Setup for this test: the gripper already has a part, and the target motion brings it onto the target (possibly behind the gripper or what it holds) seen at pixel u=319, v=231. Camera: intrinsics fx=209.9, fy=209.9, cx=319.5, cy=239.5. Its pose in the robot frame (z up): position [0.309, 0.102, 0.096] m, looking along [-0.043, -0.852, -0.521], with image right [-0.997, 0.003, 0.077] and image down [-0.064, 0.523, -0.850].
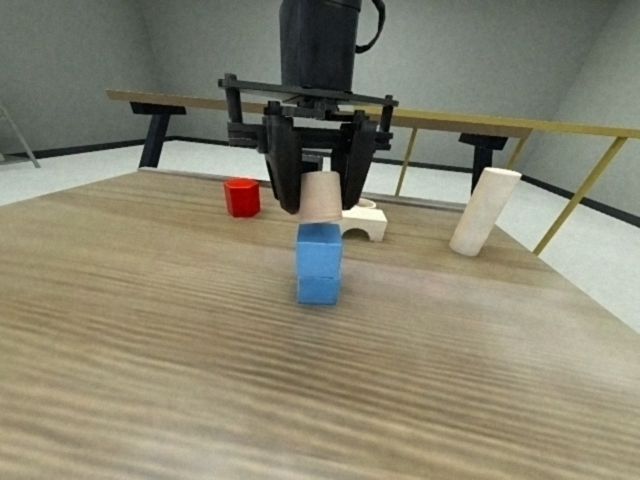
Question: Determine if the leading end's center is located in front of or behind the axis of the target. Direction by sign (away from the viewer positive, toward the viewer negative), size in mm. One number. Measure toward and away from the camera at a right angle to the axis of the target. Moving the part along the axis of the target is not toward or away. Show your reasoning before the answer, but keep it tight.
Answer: Leading end at (320, 221), target at (319, 231)
Gap along the axis ≈ 7.6 mm
Pushed straight on, it lands at (320, 231)
Its miss has a component of 0.0 px away from the viewer
Scale that way ≈ 0.72 px/mm
Offset = 0.0 / 0.72 = 0.0 mm
So: 0.0
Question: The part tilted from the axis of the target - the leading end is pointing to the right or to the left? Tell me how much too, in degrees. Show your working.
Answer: Leading end at (320, 221)
20 mm back along its center line: (318, 190)
If it were straight, that would be at (323, 192)
The difference has a component of 5.7 px to the left
At about 1.59 px/mm, that's 5.7 / 1.59 = 3.6 mm
Its tail end leans asin(3.6 / 20) = 10° that way, so its leading end points to the right
So: right, 10 degrees
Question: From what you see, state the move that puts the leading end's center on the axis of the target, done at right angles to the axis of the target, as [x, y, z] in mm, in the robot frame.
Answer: [0.3, 0.0, 0.0]
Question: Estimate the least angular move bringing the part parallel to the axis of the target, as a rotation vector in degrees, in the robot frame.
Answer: [-25, -10, 0]
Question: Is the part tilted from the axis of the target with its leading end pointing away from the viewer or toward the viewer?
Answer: toward
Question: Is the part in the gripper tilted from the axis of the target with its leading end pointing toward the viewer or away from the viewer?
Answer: toward
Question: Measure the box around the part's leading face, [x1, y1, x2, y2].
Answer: [299, 219, 342, 223]
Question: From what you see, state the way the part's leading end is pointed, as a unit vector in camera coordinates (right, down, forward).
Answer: [0.09, 0.99, 0.12]
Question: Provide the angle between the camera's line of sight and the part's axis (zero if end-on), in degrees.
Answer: 88 degrees
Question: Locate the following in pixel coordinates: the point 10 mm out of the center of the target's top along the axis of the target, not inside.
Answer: (320, 218)
